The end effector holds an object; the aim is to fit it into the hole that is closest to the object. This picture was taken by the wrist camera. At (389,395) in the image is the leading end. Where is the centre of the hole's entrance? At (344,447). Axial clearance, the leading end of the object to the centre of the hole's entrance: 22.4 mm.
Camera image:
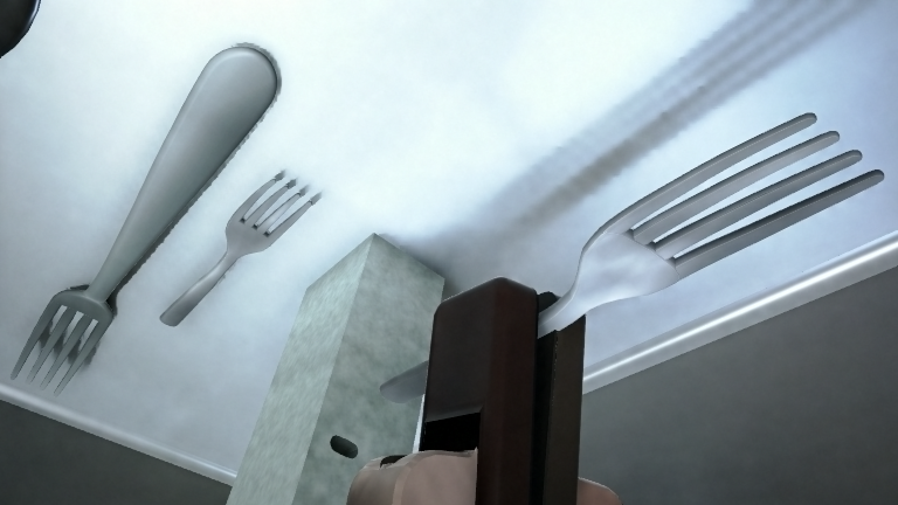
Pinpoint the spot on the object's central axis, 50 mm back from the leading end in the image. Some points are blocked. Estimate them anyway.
(535,321)

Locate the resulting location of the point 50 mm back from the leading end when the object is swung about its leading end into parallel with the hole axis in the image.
(561,302)

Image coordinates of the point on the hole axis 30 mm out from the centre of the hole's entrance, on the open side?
(421,408)

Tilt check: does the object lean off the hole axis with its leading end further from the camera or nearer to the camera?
Further

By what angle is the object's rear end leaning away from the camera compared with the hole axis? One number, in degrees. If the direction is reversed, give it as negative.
-10

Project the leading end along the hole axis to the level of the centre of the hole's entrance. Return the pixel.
(334,425)

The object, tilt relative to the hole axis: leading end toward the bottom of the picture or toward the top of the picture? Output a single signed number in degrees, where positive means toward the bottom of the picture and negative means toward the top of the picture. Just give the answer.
-1

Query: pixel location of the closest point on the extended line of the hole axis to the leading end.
(400,419)
